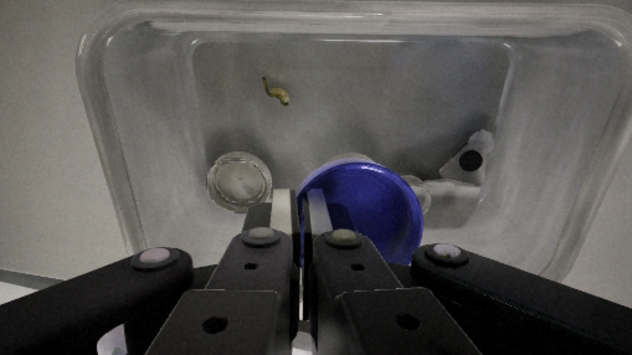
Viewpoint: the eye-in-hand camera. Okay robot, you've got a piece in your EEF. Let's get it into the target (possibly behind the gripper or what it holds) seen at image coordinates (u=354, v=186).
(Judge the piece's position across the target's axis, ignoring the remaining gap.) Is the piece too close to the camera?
No.
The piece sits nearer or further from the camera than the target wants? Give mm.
Further, 5.7 mm.
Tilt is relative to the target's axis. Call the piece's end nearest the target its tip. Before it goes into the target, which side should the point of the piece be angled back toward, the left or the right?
It should be angled back toward the right.
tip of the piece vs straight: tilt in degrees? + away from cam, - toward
+16°
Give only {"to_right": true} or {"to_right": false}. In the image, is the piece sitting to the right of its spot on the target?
{"to_right": false}
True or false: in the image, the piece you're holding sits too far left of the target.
True
